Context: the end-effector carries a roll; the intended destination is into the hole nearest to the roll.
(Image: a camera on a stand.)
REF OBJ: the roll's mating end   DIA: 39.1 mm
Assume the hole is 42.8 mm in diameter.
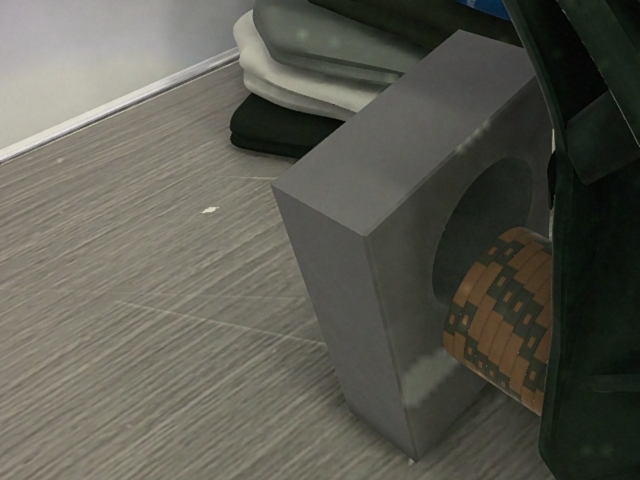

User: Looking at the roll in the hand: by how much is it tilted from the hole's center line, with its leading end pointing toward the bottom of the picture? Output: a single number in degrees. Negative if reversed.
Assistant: -2
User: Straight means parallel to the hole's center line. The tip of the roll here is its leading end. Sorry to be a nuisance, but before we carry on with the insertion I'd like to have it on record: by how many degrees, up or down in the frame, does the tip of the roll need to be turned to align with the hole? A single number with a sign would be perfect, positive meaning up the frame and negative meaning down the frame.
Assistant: -2°
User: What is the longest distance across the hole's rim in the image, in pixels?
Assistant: 168
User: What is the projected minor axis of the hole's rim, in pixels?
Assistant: 72
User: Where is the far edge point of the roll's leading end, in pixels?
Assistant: [512, 302]
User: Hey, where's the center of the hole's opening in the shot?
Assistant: [485, 234]
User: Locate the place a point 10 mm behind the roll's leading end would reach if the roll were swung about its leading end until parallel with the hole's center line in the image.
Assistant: [521, 310]
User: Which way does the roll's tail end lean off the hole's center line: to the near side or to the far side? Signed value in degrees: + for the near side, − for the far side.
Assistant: -1
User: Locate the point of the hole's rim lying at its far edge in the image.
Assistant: [513, 251]
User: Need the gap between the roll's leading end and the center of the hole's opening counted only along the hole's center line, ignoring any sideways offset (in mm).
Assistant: 4.7
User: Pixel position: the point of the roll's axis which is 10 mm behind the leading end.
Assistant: [521, 311]
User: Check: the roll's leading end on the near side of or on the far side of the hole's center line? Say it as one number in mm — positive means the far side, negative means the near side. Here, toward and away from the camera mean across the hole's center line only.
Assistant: 9.2
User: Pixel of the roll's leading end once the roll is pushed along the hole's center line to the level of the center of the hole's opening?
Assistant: [474, 284]
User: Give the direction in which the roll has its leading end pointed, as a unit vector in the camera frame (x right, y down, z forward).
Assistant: [-0.69, -0.45, 0.57]
